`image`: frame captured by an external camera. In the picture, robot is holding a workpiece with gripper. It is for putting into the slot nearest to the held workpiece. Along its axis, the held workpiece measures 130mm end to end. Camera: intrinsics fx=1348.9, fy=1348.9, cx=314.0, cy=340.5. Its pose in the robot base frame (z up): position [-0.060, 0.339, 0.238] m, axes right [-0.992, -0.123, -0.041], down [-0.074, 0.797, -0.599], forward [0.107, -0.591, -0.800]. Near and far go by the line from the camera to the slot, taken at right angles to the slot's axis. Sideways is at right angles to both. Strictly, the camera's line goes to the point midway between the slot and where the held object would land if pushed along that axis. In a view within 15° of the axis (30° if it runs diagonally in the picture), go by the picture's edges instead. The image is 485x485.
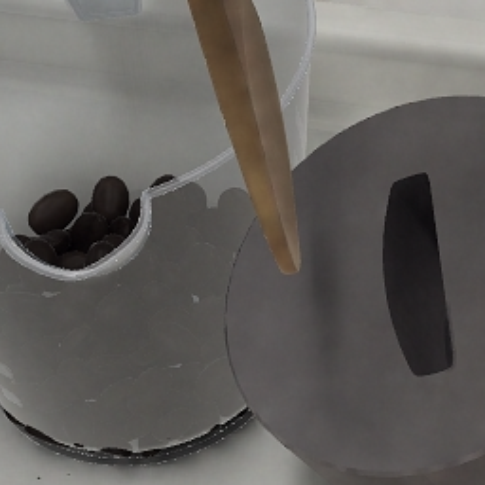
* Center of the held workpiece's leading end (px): (287, 214)
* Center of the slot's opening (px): (412, 273)
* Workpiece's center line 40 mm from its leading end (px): (226, 40)
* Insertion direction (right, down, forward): [0.41, 0.42, 0.81]
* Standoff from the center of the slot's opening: 28 mm

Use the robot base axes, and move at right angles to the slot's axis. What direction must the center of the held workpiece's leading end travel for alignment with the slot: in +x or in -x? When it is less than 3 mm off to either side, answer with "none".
-x

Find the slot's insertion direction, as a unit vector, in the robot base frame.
[-0.35, -0.19, -0.92]

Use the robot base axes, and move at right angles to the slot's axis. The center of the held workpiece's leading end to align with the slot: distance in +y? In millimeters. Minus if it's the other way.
-4

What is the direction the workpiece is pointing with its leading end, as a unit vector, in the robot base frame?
[-0.08, -0.25, -0.97]

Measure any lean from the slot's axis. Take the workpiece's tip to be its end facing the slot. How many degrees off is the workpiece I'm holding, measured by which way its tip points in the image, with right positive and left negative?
-10.8°

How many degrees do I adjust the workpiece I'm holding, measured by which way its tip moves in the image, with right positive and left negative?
10.8°

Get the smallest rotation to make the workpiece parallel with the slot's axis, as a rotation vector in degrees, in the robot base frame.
[2, 16, -4]

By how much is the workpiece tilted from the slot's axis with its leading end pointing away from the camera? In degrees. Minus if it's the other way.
12.2

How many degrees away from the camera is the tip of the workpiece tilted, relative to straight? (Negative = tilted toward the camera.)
12.2°
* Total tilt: 16.3°
